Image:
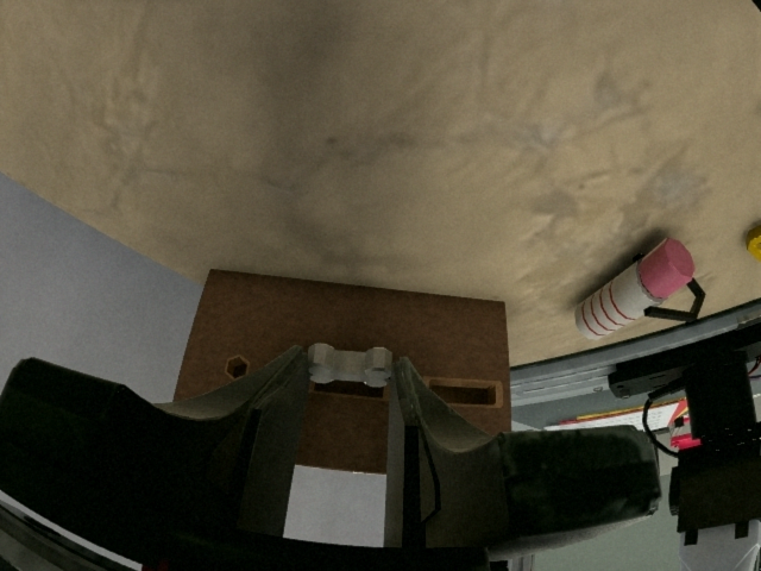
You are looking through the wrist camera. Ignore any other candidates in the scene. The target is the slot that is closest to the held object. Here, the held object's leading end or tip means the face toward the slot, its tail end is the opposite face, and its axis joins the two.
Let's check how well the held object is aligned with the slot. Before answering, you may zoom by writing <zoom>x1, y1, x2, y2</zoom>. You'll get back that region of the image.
<zoom>270, 300, 400, 430</zoom>
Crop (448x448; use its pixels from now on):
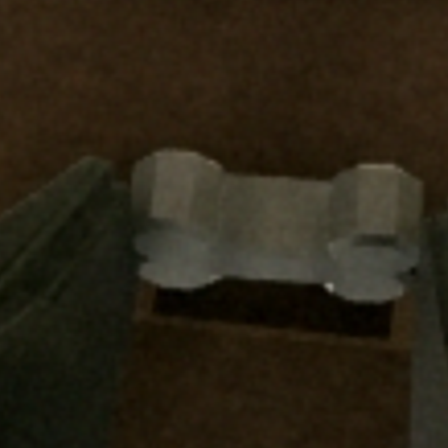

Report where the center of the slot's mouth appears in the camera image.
(274, 287)

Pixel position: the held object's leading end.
(274, 260)

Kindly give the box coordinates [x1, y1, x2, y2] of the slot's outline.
[143, 233, 403, 340]

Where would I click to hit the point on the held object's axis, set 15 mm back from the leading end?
(275, 203)

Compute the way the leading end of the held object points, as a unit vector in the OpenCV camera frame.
[-0.08, 0.62, 0.78]

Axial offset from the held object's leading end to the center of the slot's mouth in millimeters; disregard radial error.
Hard to tell when looking along the axis: roughly 4 to 21 mm. A side view would help.

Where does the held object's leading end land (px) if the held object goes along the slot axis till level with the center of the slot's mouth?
(273, 290)

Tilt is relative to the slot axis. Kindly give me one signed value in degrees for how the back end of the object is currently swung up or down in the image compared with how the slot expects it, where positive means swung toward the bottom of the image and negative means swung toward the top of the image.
-9°

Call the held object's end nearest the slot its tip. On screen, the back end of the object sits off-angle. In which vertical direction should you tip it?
Down

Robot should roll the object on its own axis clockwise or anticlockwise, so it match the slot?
clockwise

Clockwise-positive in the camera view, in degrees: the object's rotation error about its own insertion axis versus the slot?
-2°

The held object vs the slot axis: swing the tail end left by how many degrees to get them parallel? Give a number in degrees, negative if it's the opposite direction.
-1

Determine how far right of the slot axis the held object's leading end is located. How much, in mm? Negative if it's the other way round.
-0.1

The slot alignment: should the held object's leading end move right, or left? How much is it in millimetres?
Right, 0.1 mm
